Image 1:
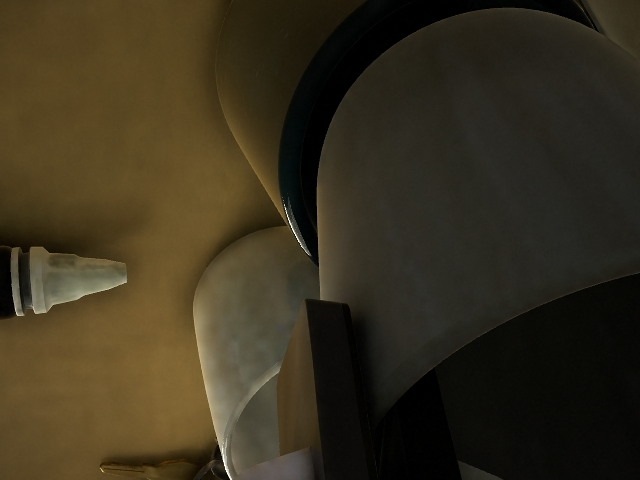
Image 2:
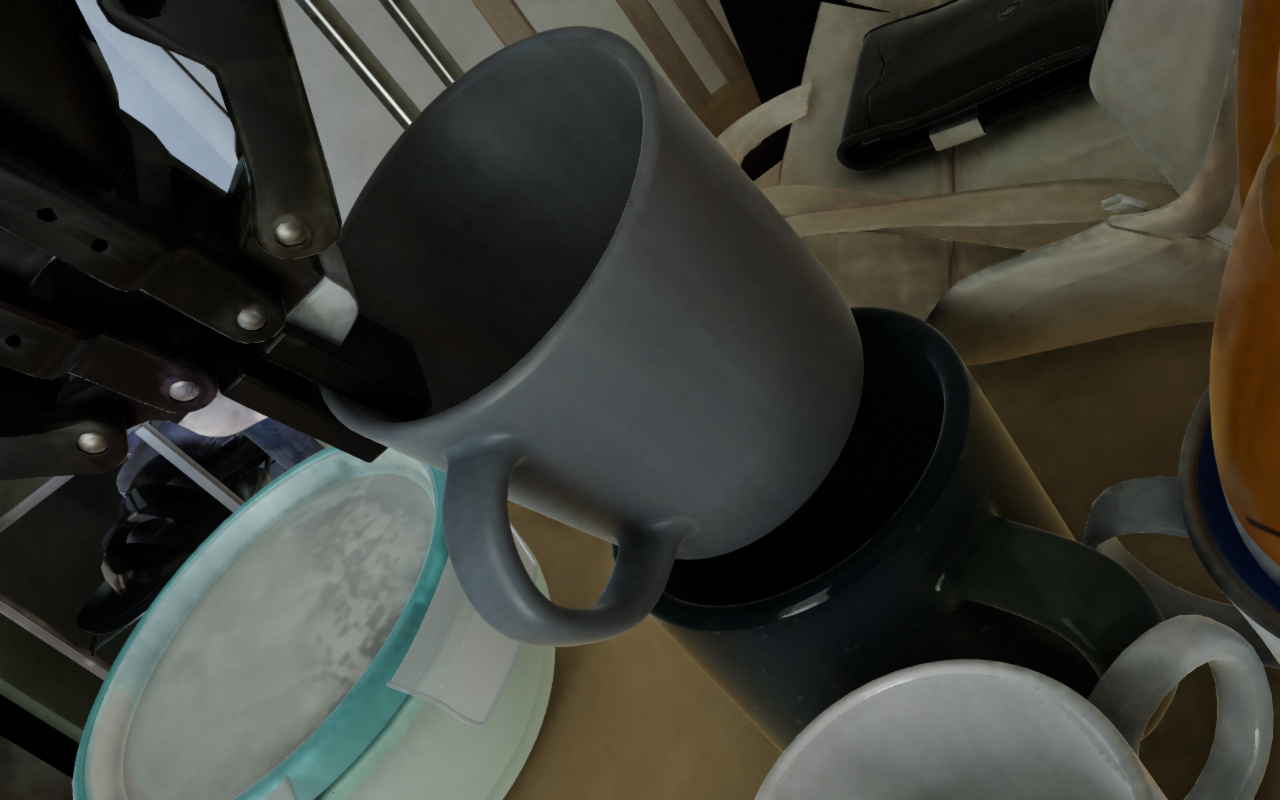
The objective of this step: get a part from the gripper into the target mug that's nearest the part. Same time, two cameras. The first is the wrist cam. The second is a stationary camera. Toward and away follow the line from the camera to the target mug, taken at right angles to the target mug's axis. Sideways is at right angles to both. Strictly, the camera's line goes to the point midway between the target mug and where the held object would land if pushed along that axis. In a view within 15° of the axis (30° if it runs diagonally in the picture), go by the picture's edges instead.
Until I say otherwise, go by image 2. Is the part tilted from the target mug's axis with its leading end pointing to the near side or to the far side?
Far side
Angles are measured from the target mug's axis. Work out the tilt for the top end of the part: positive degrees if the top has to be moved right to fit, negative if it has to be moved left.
+10°
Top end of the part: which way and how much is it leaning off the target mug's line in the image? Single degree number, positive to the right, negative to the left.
-10°
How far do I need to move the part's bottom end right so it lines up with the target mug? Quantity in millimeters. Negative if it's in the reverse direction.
+3
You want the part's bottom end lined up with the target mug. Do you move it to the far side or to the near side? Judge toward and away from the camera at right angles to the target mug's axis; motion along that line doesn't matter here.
Near side
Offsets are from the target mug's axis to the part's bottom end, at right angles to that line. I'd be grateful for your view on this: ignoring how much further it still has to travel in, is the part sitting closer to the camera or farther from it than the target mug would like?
farther
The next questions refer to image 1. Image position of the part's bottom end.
x=475, y=157
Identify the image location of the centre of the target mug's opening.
x=456, y=154
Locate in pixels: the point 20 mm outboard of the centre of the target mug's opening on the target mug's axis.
x=494, y=185
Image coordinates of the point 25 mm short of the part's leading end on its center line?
x=506, y=222
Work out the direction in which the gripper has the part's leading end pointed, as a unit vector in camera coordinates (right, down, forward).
[-0.10, -0.64, 0.76]
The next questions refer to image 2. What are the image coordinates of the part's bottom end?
x=722, y=408
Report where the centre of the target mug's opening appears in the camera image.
x=773, y=450
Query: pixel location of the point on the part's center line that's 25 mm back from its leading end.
x=657, y=360
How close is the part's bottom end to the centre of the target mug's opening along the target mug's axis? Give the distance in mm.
15 mm
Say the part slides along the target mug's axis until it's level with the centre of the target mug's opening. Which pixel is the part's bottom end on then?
x=754, y=448
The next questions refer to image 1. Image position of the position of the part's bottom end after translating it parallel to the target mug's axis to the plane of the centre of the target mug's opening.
x=448, y=136
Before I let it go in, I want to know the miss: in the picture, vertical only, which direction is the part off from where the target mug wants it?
Up
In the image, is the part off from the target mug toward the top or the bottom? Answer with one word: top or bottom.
top
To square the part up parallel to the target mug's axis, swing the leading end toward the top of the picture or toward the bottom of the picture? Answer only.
Down
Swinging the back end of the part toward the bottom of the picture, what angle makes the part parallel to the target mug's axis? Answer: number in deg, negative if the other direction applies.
-15
